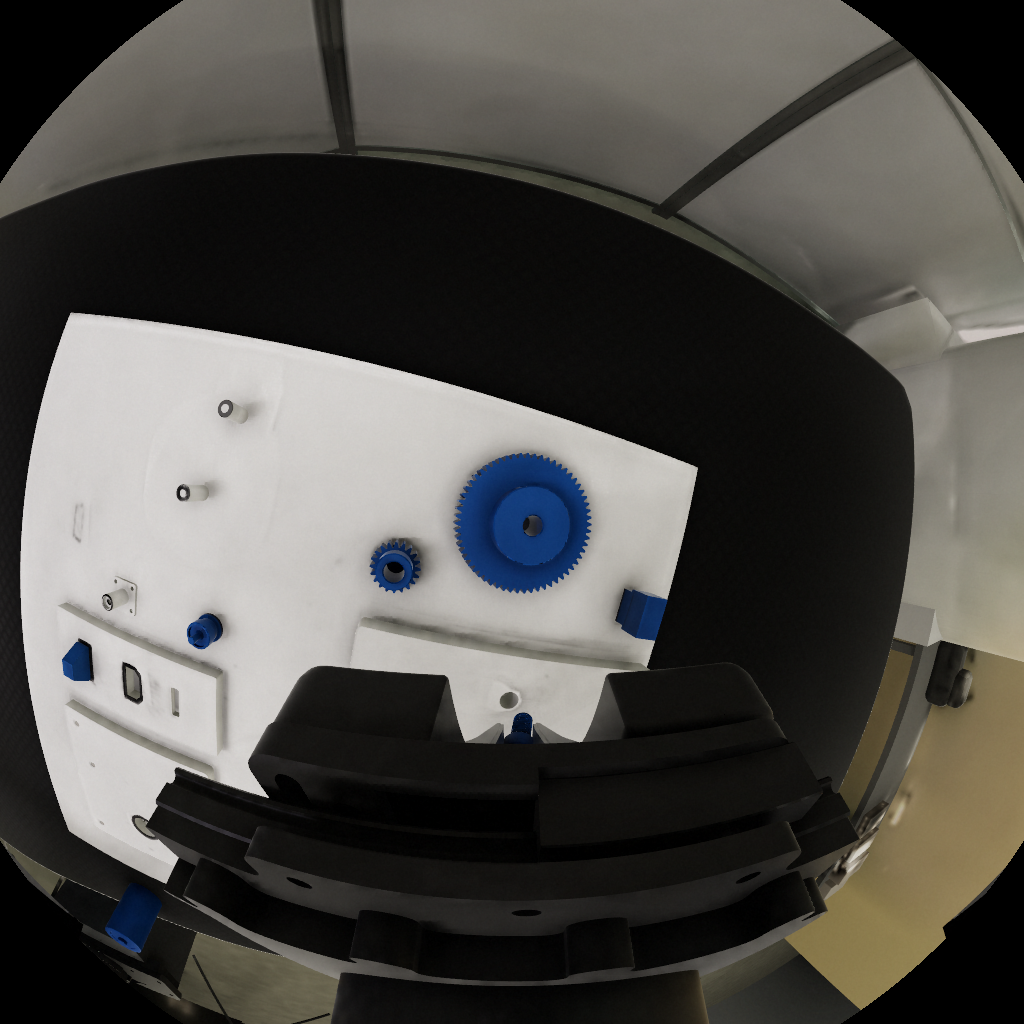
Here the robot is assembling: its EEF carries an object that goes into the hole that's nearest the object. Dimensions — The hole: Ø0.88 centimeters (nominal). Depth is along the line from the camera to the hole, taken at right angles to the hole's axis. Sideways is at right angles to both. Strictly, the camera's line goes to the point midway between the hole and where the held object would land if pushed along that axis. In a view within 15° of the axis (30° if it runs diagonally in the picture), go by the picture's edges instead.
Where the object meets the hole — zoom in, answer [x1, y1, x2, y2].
[460, 670, 560, 770]
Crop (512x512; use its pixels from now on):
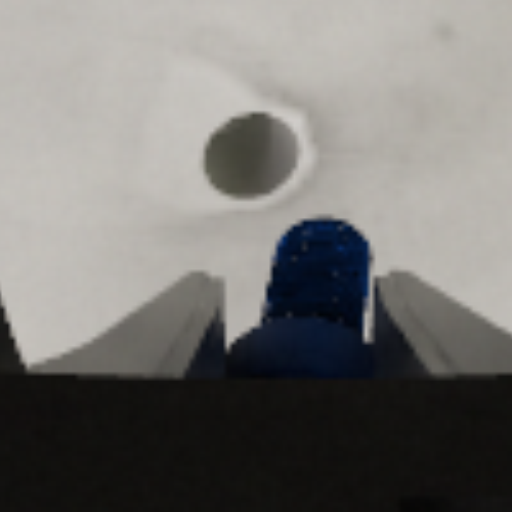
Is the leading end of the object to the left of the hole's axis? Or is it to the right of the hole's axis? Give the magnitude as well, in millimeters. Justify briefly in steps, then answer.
Leading end at [323, 254], hole at [251, 156]
Gap along the axis ≈ 18.9 mm
Pushed straight in, it lands at [271, 154]
Its miss has a component of 18.8 px to the right
Scale that way ≈ 10.94 px/mm
Offset = 18.8 / 10.94 = 1.7 mm
So: right, 1.7 mm
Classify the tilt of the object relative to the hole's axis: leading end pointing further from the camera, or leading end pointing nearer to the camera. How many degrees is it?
further, 8°
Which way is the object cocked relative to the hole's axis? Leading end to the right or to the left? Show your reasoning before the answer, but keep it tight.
Leading end at [323, 254]
10 mm back along its center line: [313, 314]
If it were straight, that would be at [355, 314]
The difference has a component of 36.8 px to the left
At about 12.57 px/mm, that's 36.8 / 12.57 = 2.9 mm
Its tail end leans asin(2.9 / 10) = 17° that way, so its leading end points to the right
So: right
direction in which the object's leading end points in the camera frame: [0.10, -0.03, 0.99]
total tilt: 19°
